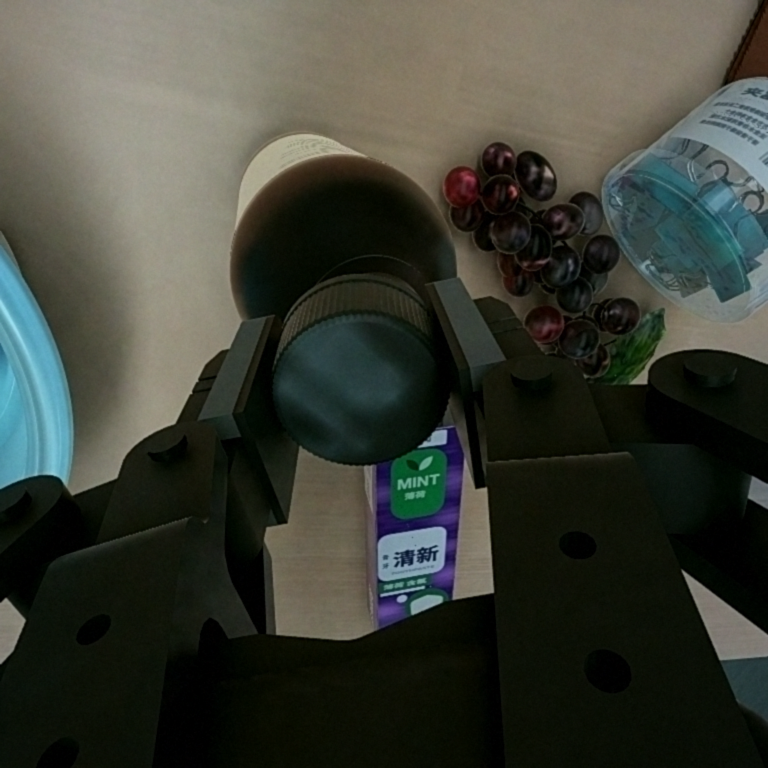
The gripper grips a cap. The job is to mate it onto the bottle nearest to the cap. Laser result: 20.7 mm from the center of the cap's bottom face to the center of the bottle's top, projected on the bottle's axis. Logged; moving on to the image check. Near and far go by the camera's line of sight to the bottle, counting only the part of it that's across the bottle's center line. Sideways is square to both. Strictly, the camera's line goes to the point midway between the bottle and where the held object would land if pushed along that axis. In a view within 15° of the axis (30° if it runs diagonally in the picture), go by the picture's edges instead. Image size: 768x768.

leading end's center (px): (360, 351)
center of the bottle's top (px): (372, 324)
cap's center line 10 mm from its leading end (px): (360, 375)
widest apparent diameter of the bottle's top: 138 px
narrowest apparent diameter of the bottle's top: 126 px
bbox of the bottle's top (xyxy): [302, 256, 438, 385]
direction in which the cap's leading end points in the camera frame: [-0.05, -0.49, 0.87]
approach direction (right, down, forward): [-0.22, -0.46, 0.86]
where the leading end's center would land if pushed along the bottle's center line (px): (343, 313)
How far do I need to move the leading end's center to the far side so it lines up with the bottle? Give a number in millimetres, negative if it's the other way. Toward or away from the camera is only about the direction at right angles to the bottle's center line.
5.7
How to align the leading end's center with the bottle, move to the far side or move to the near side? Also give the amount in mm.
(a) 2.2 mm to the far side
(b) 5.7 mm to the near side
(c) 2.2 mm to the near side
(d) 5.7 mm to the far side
d
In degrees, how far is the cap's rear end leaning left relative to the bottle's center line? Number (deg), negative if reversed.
9.6
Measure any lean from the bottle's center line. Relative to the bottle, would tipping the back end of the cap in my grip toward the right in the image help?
Yes
